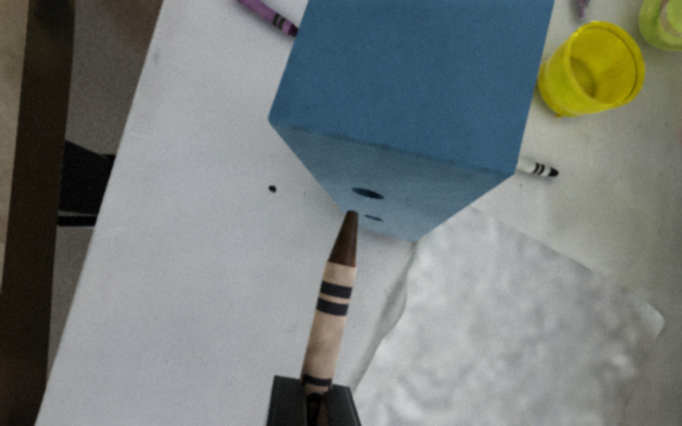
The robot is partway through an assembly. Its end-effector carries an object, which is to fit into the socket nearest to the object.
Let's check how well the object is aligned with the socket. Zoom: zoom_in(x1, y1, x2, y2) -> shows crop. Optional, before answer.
zoom_in(250, 90, 450, 290)
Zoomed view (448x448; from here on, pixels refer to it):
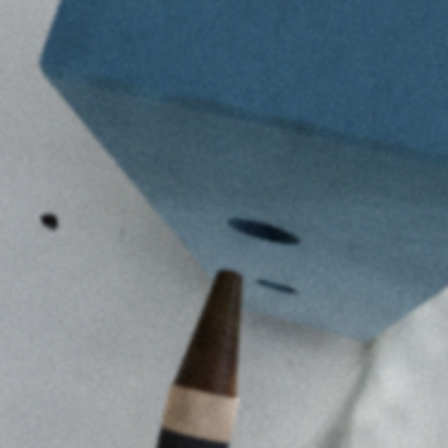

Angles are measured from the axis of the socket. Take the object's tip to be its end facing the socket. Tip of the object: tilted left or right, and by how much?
Left by 4°

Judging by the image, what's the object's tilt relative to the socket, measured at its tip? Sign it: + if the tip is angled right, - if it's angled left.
-4°
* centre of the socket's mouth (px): (263, 232)
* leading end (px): (230, 271)

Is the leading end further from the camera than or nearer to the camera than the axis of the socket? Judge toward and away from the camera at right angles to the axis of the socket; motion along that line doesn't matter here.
nearer

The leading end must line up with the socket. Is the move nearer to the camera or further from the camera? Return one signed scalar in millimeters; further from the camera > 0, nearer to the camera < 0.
+8.1

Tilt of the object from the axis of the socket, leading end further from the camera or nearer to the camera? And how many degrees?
further, 1 degree
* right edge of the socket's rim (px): (300, 242)
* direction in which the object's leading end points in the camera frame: [0.22, -0.97, 0.13]

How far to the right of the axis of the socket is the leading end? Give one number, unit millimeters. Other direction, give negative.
-2.4
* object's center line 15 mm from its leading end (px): (202, 402)
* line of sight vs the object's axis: 82 degrees
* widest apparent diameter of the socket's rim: 76 px
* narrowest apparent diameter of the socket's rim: 16 px
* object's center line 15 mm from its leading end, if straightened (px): (192, 400)
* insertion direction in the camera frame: [0.29, -0.95, 0.12]
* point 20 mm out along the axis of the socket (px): (218, 385)
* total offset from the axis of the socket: 8.4 mm
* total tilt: 4 degrees
